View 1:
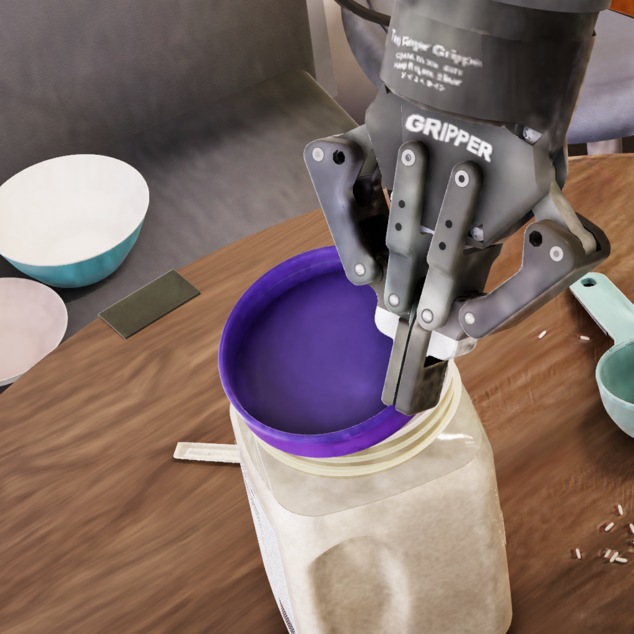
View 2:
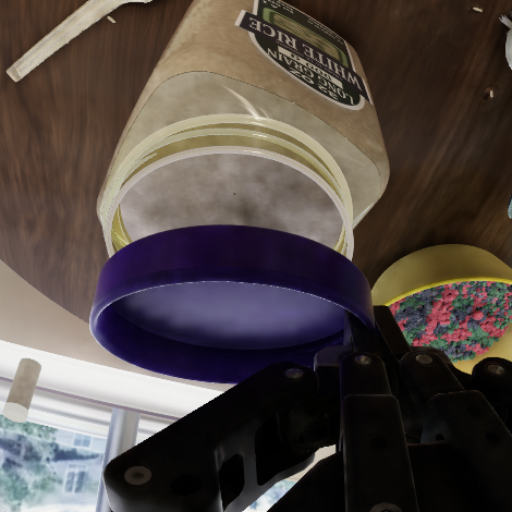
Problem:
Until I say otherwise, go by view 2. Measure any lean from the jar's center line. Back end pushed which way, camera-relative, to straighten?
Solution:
Toward the camera.
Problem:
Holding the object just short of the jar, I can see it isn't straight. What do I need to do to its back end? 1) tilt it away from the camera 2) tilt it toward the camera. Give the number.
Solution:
2
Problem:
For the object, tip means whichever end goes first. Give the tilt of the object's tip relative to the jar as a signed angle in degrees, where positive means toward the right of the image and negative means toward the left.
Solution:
-2°
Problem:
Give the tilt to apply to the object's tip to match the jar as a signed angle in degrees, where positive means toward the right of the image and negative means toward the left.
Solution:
+2°
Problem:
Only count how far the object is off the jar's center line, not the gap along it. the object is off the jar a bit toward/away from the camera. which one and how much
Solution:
away, 7.6 mm
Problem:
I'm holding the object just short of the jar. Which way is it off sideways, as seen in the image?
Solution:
Right.
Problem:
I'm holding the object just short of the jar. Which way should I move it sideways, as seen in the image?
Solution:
Left.
